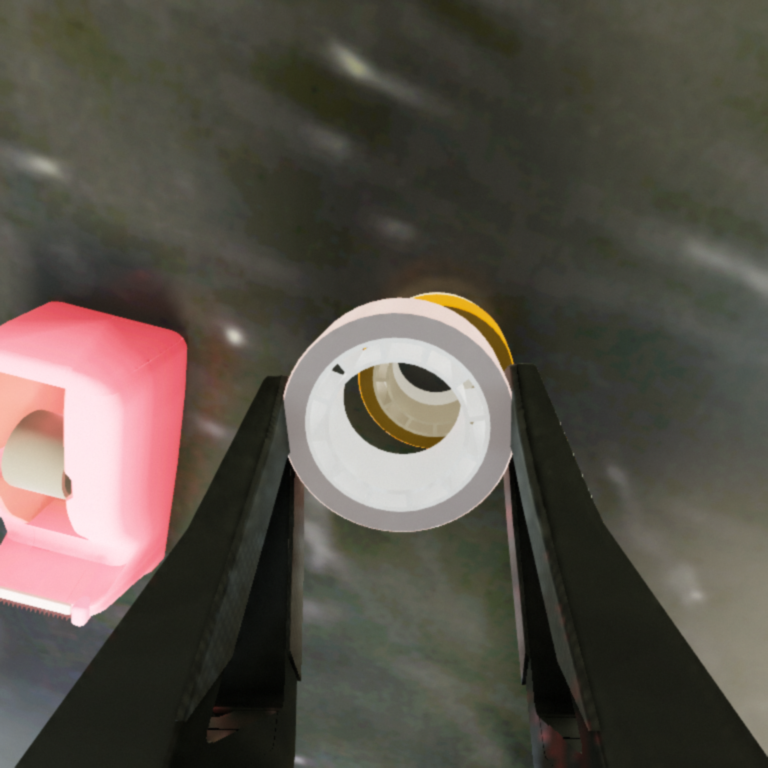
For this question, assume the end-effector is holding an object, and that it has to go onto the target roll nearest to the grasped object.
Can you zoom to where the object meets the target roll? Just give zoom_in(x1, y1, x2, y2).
zoom_in(280, 180, 640, 540)
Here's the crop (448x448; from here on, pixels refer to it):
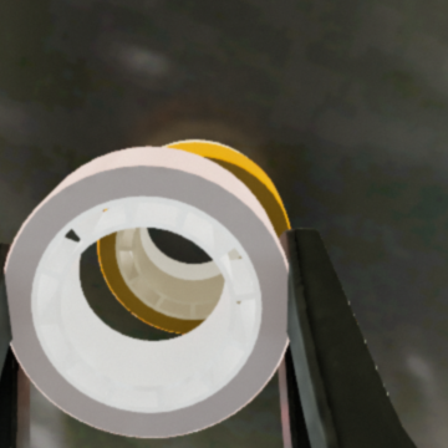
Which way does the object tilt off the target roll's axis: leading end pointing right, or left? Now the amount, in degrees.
0.0°
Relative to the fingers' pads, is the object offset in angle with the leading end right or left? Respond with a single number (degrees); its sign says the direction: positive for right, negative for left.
0.4
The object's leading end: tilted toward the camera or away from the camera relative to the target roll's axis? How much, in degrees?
away, 4.9°
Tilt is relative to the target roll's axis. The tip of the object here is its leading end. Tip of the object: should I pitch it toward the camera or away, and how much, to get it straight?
Toward, 4.9°
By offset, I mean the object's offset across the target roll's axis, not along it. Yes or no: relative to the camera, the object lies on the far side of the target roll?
No
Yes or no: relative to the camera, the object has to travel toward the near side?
No
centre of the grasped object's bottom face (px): (151, 273)
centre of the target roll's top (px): (193, 249)
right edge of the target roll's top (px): (292, 257)
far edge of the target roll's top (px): (185, 335)
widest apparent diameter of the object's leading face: 254 px
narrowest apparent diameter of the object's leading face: 240 px
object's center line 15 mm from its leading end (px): (145, 304)
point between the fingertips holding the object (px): (147, 250)
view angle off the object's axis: 18.5°
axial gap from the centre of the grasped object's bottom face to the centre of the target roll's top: 31.6 mm
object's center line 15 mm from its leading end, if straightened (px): (145, 312)
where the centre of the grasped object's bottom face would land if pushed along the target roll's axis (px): (160, 216)
